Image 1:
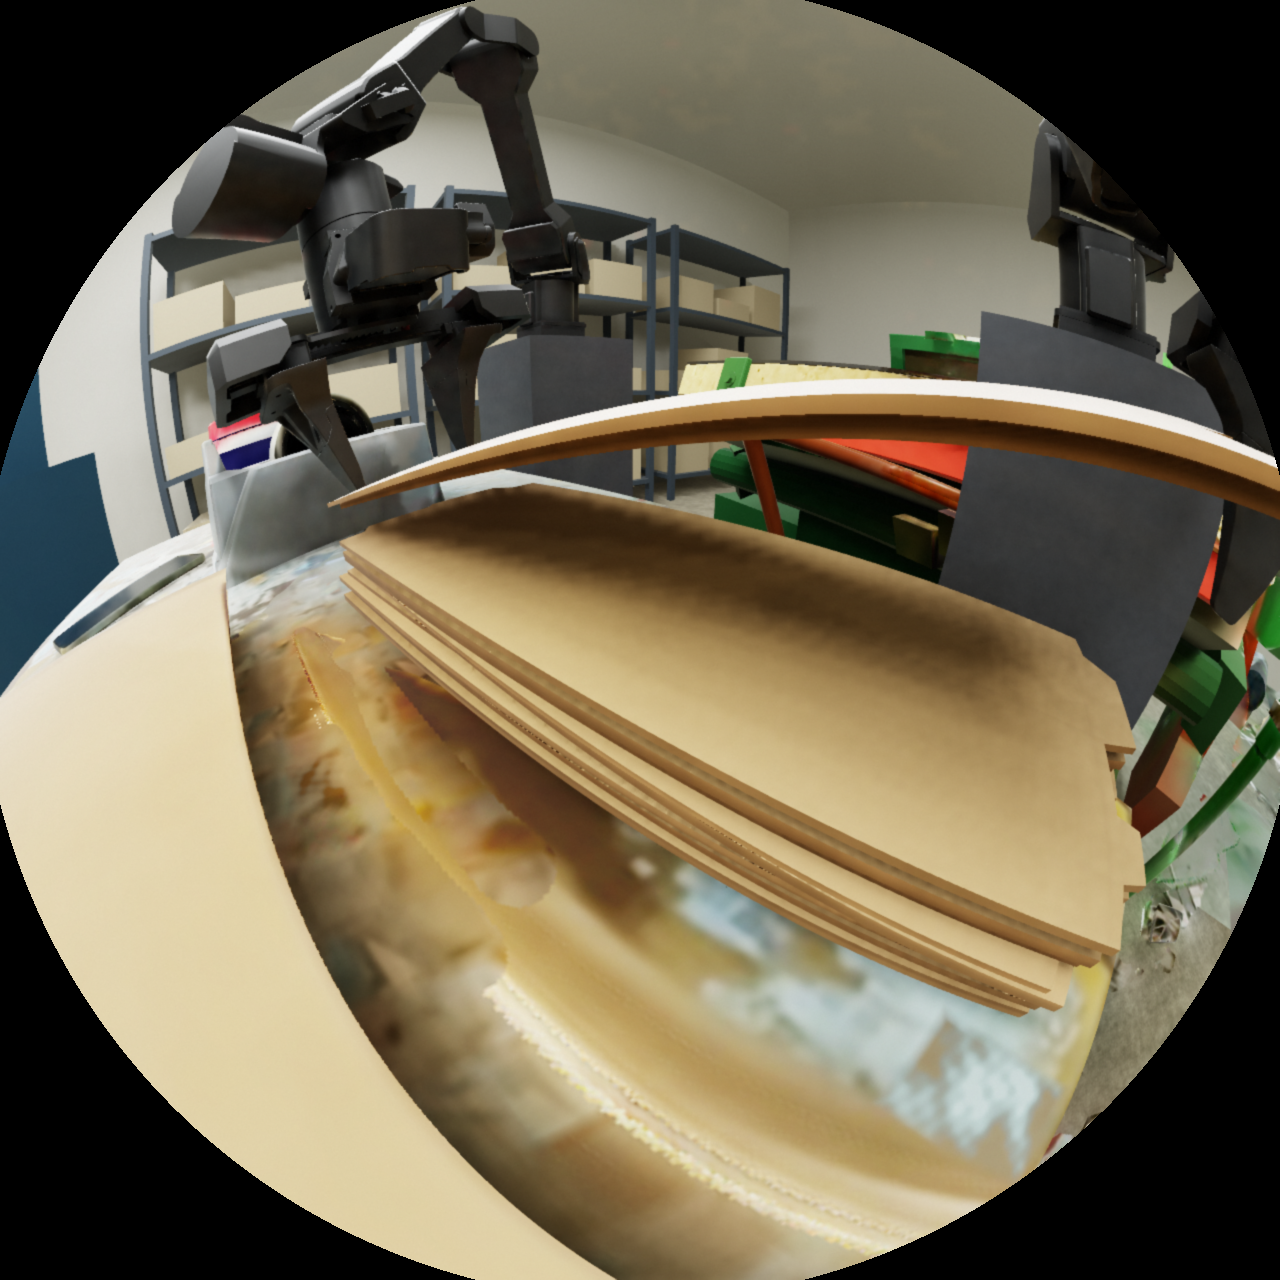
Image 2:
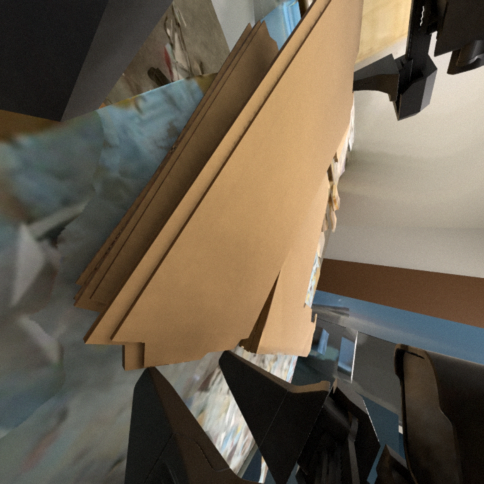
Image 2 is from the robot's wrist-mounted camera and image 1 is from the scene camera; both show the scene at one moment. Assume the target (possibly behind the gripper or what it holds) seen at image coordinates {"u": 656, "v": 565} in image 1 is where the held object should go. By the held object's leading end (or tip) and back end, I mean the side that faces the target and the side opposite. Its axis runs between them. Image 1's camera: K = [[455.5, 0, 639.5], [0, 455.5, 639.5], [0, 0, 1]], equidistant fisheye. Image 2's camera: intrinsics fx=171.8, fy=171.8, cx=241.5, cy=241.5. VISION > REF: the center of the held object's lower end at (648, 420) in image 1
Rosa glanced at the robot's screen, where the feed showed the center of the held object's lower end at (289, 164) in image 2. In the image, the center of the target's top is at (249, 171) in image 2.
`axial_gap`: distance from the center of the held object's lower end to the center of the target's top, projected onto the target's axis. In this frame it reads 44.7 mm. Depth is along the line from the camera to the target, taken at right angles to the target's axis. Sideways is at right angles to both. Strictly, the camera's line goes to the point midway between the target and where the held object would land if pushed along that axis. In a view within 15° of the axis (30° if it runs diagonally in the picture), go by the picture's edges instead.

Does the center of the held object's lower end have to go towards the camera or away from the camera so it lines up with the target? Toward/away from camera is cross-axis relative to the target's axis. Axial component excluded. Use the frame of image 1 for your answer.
Towards
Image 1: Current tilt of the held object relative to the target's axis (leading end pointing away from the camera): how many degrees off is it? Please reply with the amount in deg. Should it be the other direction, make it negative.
-1
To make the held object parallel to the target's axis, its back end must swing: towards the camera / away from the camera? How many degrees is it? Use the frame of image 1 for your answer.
Towards, 1°
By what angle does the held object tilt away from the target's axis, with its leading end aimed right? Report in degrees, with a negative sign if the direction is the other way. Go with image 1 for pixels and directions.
12
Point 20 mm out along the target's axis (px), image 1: (657, 504)
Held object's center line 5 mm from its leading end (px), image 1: (644, 404)
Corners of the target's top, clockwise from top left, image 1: (332, 537), (520, 480), (1103, 650), (1172, 968)
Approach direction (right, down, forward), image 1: [0.00, 0.85, 0.52]
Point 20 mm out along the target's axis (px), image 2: (267, 167)
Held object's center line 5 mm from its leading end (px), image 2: (295, 164)
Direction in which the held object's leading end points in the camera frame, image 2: [-0.77, -0.28, 0.57]
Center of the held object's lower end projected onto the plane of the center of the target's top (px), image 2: (244, 174)
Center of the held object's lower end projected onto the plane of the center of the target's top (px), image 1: (646, 556)
